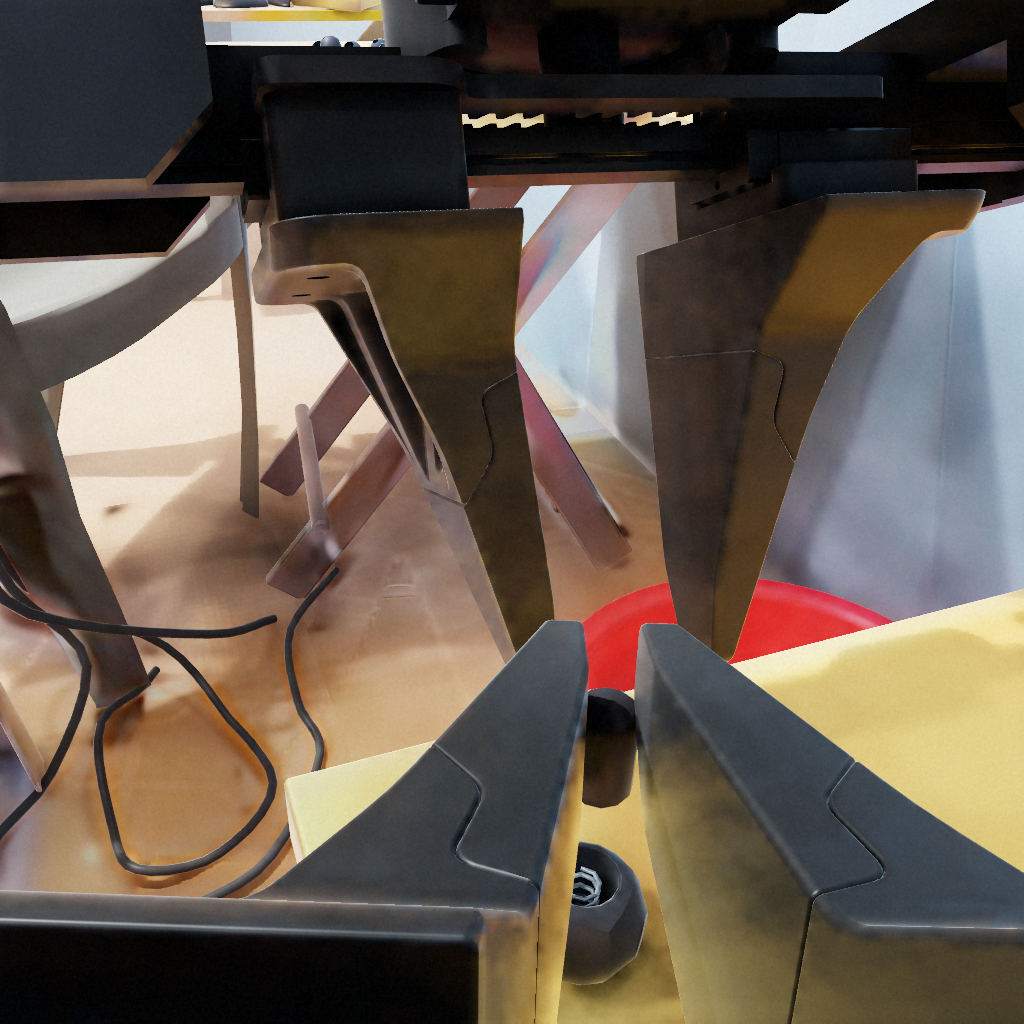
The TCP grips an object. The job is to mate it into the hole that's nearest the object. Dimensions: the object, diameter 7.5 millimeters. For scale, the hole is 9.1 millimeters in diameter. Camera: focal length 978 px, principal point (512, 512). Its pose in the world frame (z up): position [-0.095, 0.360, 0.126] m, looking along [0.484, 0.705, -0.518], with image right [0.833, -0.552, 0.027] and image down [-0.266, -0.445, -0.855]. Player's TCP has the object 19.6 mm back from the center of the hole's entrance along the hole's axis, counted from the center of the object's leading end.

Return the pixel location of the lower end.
(599, 783)
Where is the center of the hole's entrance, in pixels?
(584, 875)
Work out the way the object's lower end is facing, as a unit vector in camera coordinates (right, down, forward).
[-0.01, 0.82, 0.57]
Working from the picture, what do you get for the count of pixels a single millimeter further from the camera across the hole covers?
6.3
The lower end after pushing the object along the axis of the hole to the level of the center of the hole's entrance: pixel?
(588, 891)
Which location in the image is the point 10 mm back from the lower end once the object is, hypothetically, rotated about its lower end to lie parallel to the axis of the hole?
(606, 721)
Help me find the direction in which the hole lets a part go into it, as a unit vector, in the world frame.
[0.00, 0.00, -1.00]
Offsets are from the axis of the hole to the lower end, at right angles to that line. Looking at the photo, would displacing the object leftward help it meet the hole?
Yes
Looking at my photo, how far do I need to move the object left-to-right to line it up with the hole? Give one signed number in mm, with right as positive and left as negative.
-0.8 mm
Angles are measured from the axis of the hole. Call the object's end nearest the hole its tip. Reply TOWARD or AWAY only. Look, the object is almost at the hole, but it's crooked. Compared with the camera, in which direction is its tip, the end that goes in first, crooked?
AWAY
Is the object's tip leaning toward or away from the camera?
It's leaning away from the camera.
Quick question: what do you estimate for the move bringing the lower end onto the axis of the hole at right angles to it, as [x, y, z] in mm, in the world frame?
[1.0, 2.3, 0.0]
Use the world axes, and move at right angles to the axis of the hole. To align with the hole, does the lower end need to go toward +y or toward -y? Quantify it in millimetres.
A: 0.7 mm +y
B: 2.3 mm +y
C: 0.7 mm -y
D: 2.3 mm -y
B
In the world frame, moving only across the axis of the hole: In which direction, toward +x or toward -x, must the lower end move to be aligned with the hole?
+x
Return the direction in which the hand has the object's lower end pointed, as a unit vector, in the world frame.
[0.05, 0.05, -1.00]
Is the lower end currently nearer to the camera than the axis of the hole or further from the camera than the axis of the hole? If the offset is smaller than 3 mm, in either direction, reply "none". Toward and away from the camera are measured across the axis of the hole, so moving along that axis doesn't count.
none
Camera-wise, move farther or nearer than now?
Farther
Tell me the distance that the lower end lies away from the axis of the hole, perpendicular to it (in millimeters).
2.5
